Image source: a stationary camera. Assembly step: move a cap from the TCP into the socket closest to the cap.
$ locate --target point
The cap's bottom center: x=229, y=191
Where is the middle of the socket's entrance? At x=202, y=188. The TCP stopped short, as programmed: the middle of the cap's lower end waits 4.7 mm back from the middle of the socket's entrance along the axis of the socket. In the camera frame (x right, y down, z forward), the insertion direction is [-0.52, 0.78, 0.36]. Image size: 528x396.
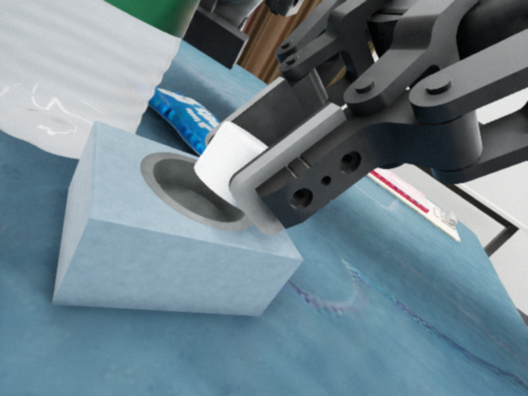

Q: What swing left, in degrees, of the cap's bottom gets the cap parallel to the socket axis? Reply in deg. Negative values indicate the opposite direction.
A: -6
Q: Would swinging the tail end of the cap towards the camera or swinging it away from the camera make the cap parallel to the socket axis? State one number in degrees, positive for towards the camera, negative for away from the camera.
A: 9
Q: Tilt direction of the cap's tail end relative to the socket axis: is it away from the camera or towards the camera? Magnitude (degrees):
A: 9 degrees away
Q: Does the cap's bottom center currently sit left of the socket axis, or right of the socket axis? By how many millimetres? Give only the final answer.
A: 8.6 mm right
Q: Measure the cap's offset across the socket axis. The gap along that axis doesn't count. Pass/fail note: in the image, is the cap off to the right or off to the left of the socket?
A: Off to the right
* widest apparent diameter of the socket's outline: 103 px
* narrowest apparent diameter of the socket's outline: 45 px
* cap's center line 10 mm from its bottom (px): x=247, y=168
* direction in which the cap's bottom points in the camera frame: [-0.61, 0.77, 0.19]
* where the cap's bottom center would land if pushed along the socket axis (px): x=223, y=202
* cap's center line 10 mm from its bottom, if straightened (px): x=244, y=167
